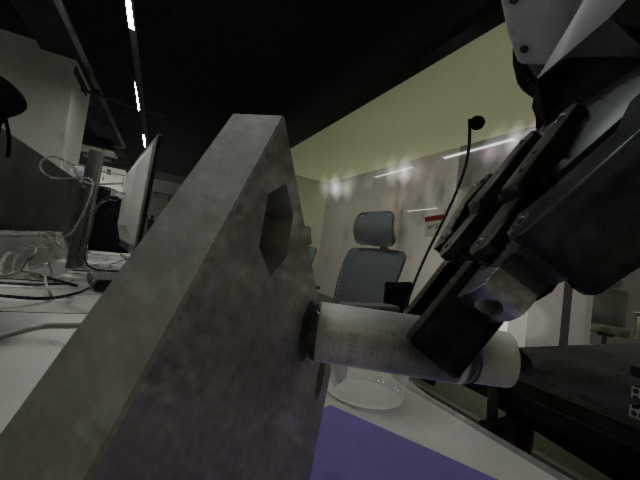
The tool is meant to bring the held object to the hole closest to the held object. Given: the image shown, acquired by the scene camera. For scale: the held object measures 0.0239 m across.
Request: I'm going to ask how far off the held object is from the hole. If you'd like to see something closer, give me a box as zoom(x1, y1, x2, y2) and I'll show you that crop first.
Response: zoom(260, 120, 600, 460)
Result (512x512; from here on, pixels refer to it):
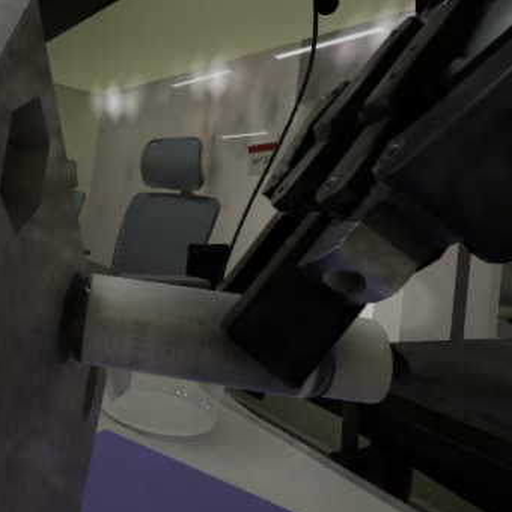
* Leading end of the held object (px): x=78, y=315
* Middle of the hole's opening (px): x=71, y=317
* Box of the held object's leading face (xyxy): [70, 273, 84, 360]
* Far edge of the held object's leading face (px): x=81, y=316
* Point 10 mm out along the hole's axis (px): x=106, y=323
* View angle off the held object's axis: 85 deg
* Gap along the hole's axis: 1.8 mm
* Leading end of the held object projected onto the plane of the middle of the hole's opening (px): x=71, y=314

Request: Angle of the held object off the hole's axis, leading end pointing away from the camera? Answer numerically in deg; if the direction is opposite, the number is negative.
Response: -6

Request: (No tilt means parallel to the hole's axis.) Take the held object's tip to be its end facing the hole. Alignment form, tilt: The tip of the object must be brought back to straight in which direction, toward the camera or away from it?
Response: The tip must be brought back 6° away from the camera.

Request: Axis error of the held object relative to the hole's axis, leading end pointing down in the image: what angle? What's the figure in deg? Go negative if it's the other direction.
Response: 2

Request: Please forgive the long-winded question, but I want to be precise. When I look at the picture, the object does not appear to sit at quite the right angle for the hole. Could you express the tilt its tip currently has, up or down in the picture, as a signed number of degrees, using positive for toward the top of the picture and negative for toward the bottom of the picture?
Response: -2°

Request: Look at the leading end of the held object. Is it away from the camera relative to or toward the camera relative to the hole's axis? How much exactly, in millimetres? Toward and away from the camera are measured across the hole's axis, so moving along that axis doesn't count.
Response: 0.0 mm
